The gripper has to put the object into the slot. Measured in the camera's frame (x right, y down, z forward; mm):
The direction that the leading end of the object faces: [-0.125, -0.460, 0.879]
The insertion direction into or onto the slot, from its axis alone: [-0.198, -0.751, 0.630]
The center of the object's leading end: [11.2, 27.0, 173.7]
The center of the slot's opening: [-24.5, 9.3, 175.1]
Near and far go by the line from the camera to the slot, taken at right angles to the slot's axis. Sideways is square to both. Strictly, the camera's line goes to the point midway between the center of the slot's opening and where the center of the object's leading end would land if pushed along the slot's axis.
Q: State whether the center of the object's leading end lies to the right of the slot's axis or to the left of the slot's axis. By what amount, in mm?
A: right, 31.1 mm
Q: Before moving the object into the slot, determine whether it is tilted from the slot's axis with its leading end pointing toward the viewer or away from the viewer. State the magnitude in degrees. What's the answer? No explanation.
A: away, 22°
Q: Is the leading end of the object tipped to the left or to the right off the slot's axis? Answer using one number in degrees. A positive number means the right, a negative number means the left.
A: +1
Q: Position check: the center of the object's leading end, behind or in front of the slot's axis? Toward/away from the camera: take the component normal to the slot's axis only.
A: behind
